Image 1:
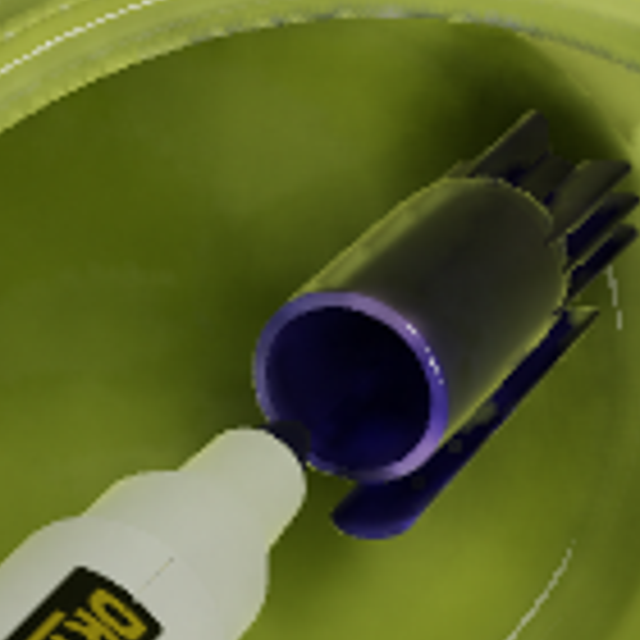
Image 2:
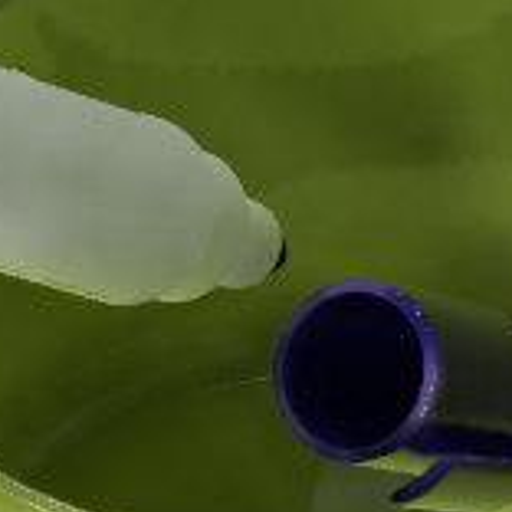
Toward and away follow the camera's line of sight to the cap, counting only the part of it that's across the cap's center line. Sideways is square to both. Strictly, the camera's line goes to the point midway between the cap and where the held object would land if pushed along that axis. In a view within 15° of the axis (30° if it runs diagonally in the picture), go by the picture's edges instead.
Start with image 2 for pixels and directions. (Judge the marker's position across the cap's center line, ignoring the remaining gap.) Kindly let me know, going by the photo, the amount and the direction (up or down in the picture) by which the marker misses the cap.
Up, 8.0 mm
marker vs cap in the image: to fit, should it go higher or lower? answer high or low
low
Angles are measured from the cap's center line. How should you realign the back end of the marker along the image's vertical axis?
Tilt it down
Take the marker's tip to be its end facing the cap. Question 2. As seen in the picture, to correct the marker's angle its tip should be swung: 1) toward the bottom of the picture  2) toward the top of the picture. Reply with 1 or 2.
2
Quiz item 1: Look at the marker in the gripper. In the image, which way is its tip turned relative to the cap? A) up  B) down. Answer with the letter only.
B
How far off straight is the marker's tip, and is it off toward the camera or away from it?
2°, away from the camera
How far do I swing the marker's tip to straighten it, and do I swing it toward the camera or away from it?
2°, toward the camera
